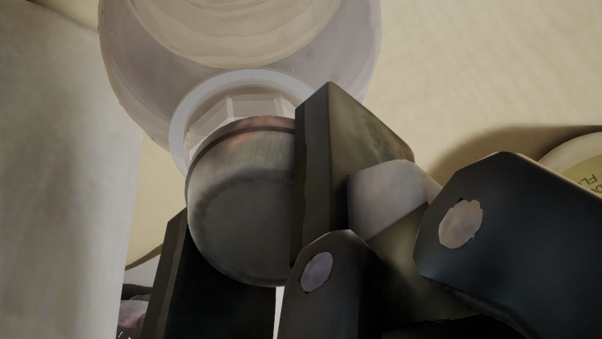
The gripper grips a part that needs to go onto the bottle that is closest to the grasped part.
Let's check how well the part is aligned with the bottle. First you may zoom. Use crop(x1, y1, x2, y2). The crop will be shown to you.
crop(110, 0, 430, 320)
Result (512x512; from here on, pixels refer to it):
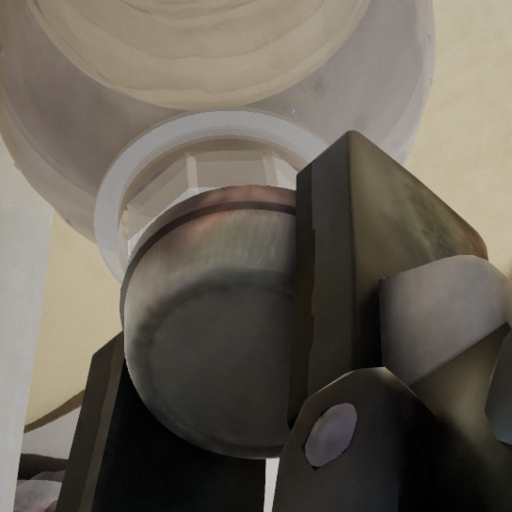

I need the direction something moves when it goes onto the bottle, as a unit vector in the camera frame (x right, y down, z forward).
[-0.12, -0.62, 0.77]

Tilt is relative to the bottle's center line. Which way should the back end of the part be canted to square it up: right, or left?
It should be canted right.

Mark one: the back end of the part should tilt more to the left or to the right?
right

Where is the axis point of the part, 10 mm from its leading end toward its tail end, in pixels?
(253, 362)

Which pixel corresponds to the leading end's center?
(259, 302)

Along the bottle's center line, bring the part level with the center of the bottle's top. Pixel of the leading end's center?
(255, 271)

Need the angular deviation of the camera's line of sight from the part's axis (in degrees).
38°

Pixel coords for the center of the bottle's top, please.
(232, 272)

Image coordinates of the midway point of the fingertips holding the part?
(280, 287)

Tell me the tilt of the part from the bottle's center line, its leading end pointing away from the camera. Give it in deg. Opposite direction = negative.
+4

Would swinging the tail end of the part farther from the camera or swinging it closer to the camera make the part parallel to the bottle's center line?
farther
